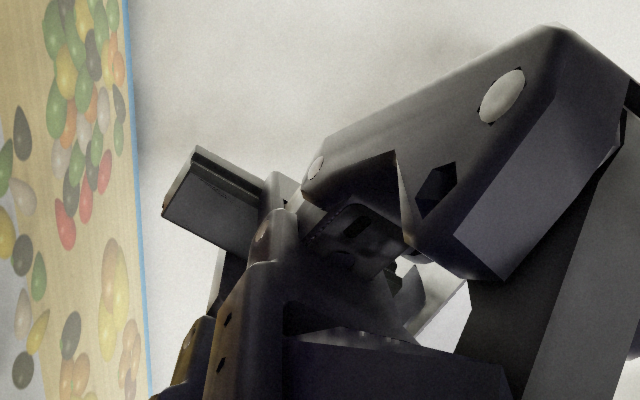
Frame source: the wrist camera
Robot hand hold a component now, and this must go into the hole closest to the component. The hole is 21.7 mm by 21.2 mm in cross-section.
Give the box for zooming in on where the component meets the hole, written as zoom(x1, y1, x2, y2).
zoom(150, 70, 480, 400)
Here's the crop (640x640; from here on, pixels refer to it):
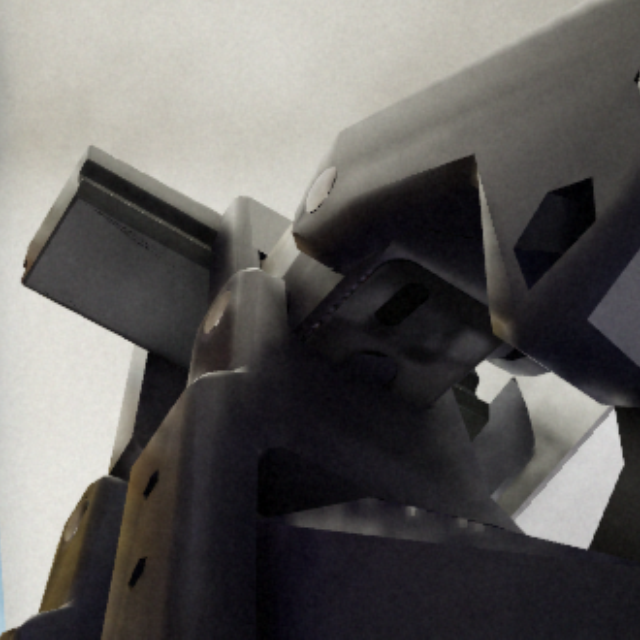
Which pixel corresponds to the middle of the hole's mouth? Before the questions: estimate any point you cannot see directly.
(482,461)
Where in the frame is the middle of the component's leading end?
(447,423)
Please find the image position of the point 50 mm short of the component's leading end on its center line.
(169,279)
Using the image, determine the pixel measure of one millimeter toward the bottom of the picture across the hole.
6.8
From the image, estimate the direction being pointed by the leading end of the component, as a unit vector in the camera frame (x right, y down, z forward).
[0.82, 0.46, 0.35]
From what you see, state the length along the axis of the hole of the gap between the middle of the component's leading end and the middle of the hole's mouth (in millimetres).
3.9 mm
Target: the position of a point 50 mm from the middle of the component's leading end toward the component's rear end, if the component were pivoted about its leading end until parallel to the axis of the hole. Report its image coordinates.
(173,257)
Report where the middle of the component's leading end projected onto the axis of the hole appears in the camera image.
(461,448)
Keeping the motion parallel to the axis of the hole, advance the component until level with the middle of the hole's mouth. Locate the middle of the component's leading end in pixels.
(467,435)
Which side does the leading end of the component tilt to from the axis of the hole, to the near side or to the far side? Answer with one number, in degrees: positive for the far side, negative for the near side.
8
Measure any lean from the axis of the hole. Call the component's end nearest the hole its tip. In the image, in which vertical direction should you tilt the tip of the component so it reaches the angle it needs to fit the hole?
Down
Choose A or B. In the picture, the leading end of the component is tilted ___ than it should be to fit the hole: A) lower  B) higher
B
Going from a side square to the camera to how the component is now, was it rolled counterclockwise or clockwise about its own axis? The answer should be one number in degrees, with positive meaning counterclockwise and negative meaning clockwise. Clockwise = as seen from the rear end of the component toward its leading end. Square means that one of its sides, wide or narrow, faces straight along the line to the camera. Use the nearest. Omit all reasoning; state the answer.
-25
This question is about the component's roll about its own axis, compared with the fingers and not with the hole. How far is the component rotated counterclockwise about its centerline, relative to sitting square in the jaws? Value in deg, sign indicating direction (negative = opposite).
-2
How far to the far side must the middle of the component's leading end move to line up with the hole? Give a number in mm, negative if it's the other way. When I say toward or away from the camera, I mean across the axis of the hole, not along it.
-9.3
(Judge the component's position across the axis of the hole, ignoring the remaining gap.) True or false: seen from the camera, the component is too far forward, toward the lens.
False
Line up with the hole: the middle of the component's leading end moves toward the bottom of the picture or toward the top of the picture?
down
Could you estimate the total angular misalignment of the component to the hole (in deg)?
9 degrees
